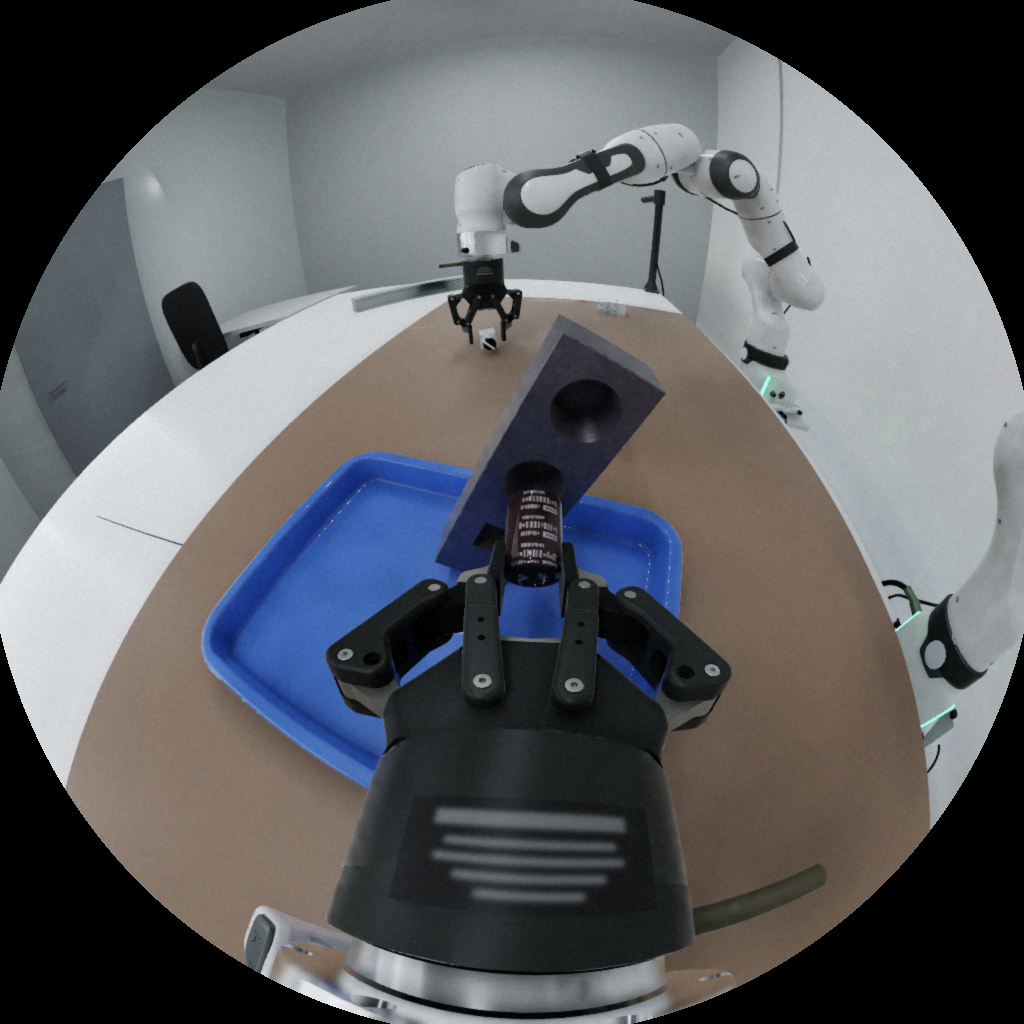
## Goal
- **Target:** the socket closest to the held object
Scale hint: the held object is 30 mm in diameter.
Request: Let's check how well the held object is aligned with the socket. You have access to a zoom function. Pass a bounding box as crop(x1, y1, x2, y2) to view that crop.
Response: crop(430, 390, 650, 610)
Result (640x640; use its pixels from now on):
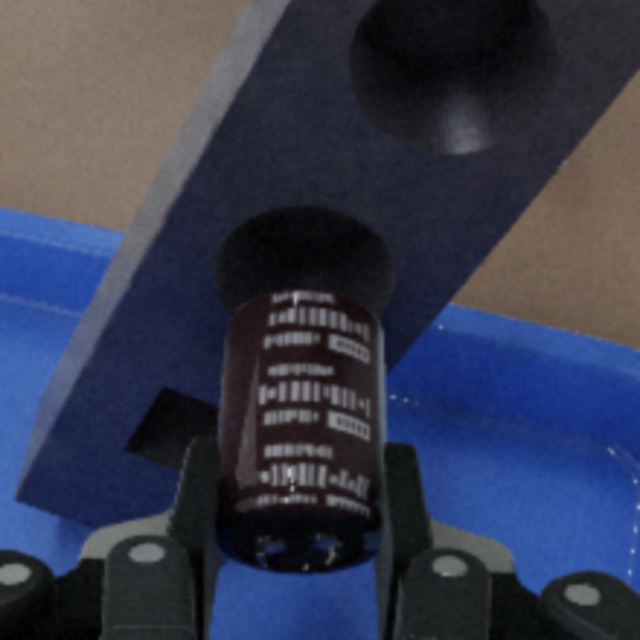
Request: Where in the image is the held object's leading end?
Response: [304, 332]
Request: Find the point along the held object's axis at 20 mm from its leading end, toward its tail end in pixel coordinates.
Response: [302, 423]
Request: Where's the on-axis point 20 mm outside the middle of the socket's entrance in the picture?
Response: [301, 353]
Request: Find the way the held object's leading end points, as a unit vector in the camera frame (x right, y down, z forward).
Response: [0.06, -0.83, 0.55]
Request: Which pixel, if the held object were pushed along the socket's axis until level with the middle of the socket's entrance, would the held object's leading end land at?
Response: [305, 309]
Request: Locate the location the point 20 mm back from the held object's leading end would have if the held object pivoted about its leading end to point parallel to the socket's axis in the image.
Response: [301, 409]
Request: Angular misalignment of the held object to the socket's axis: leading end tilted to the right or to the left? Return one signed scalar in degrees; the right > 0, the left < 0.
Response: -1
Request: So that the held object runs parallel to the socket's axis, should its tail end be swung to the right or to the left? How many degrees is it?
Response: 1 deg left
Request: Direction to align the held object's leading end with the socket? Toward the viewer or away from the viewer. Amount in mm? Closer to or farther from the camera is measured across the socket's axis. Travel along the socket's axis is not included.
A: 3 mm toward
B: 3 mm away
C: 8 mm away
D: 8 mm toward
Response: D
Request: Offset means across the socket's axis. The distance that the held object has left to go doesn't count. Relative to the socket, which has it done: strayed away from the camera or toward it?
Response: away
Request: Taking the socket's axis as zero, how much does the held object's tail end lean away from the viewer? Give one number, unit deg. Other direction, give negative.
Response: 12
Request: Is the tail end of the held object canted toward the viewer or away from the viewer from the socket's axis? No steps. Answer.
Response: away
